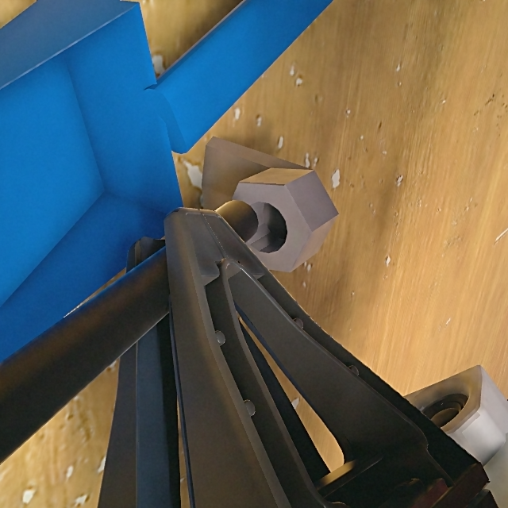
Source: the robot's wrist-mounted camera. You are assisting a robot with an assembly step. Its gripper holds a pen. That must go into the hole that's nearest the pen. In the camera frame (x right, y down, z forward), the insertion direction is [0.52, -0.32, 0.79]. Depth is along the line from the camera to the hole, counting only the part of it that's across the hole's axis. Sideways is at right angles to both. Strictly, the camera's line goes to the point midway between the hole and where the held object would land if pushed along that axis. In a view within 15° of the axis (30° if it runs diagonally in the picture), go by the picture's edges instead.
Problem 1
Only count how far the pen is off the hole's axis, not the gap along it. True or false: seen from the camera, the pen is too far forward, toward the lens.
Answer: True
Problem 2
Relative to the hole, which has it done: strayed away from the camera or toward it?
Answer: toward
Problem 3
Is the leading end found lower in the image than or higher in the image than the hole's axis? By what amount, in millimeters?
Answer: higher, 5.0 mm
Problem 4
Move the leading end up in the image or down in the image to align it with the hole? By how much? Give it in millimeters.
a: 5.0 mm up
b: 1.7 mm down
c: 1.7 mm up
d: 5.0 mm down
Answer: d
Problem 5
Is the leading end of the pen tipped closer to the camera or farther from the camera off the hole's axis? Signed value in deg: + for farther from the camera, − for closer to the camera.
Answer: 6
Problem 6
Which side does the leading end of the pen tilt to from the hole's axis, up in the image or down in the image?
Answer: up
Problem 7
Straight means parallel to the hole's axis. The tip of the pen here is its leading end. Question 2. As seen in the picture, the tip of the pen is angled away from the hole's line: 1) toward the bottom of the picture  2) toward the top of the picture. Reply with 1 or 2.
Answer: 2
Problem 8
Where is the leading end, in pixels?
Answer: (240, 219)
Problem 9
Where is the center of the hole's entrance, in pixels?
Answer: (263, 227)
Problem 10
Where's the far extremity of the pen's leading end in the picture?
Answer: (224, 228)
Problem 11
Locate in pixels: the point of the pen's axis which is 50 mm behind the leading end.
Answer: (131, 306)
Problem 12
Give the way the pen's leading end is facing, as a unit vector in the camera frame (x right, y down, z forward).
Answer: [0.38, -0.37, 0.85]
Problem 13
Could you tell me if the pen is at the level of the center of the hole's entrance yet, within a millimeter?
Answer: no
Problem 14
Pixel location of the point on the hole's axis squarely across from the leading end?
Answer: (240, 241)
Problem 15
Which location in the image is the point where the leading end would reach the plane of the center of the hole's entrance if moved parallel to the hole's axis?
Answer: (264, 206)
